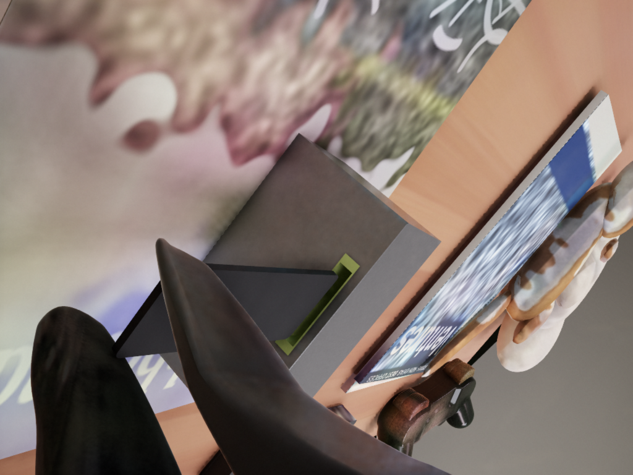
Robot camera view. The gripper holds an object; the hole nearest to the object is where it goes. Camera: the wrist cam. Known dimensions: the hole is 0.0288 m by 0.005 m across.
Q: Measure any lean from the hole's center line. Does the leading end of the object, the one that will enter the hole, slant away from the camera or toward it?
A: toward
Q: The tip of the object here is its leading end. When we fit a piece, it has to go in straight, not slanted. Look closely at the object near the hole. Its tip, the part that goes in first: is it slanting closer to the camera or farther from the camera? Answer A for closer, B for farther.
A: A
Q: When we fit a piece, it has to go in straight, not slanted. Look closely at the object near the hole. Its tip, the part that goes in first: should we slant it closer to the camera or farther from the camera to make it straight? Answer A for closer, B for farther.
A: B
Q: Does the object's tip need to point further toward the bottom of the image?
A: Yes
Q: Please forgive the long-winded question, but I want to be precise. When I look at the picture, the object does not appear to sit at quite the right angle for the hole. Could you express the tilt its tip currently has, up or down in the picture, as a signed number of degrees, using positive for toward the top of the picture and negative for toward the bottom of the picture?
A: +4°
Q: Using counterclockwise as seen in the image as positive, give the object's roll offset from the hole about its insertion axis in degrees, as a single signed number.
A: -3
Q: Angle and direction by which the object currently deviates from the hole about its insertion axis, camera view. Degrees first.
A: 3° clockwise
